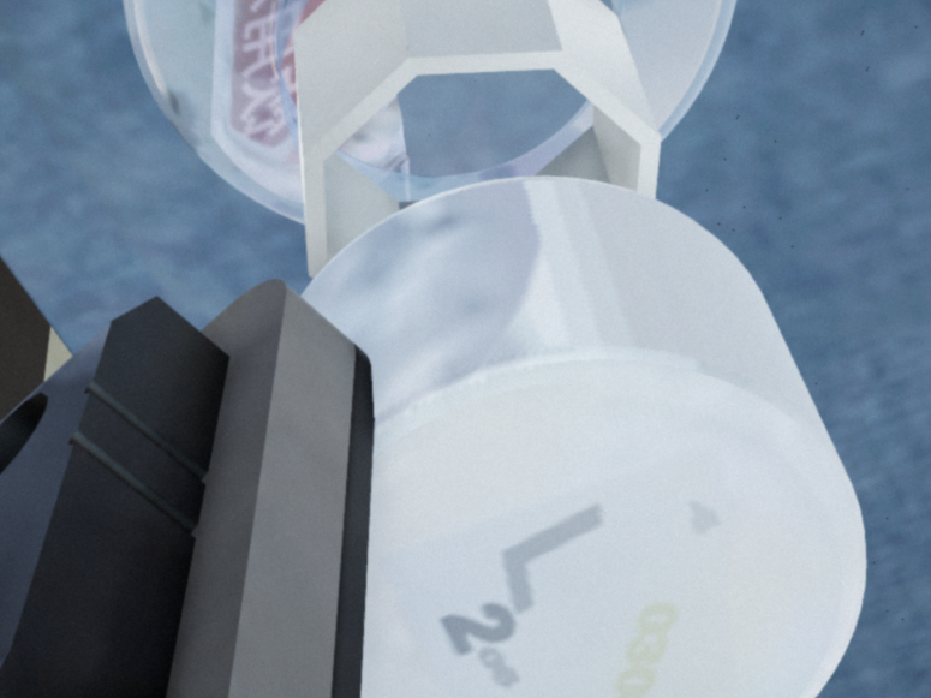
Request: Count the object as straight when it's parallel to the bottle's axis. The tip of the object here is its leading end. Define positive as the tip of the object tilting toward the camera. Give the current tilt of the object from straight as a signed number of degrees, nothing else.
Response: -6.6

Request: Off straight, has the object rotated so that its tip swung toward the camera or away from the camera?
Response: Away from the camera

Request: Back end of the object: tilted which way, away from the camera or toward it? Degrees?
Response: Toward the camera, 6.6°
